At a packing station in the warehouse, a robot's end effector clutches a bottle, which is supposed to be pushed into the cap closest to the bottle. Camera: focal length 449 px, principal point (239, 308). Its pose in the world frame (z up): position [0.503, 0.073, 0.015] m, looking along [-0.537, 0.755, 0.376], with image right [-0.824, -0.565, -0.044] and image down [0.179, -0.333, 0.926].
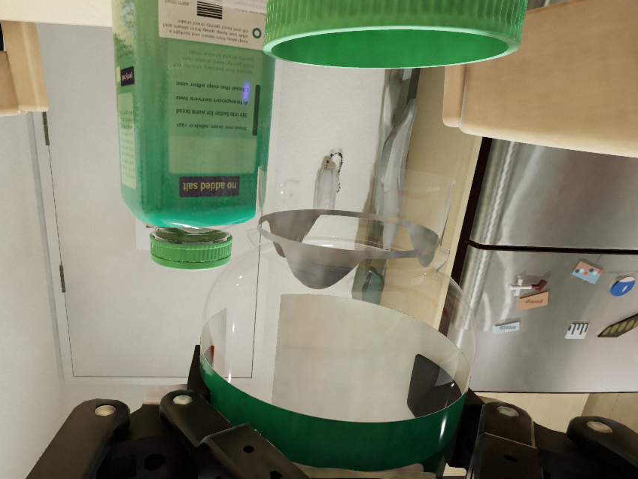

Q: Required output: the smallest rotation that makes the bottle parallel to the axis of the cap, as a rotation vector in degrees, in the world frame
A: [1, 1, 0]

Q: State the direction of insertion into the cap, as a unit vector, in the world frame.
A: [0.00, 0.00, -1.00]

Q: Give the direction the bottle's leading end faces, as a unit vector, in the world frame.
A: [0.01, -0.02, -1.00]

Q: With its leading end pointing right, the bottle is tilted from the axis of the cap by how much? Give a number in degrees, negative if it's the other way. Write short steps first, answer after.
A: Leading end at (353, 172)
50 mm back along its center line: (329, 339)
If it were straight, that would be at (330, 341)
The difference has a component of 0.9 px left
At about 3.31 px/mm, that's 0.9 / 3.31 = 0.3 mm
Its rear end leans asin(0.3 / 50) = 0° that way
Answer: 0

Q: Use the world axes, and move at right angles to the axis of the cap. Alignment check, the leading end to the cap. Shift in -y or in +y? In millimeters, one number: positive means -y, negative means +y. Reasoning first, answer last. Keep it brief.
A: Move right ≈ 3.1 mm, along [-0.66, -0.75, 0.00]
Move away from the camera ≈ 3.9 mm, along [-0.75, 0.66, 0.00]
y: 3.1 × -0.75 + 3.9 × 0.66 = 0.2 mm
Answer: -0.2

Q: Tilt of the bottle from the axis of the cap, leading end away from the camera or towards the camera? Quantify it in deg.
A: Towards, 1°

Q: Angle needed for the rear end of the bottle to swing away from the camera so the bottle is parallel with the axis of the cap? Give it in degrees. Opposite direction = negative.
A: -1

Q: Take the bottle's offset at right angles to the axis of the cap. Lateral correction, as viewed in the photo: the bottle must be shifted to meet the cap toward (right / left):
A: Right

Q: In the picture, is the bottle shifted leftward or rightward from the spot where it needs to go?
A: It's shifted leftward.

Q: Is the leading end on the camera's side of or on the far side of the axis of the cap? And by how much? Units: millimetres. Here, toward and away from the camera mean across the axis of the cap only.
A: Camera's side, 3.9 mm

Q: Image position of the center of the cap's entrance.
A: (382, 50)

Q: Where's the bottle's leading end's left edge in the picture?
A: (260, 165)

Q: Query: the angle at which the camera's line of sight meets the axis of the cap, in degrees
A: 82°

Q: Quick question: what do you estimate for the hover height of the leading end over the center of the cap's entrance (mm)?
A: 28.9 mm

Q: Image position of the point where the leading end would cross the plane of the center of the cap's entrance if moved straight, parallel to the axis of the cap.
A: (369, 48)
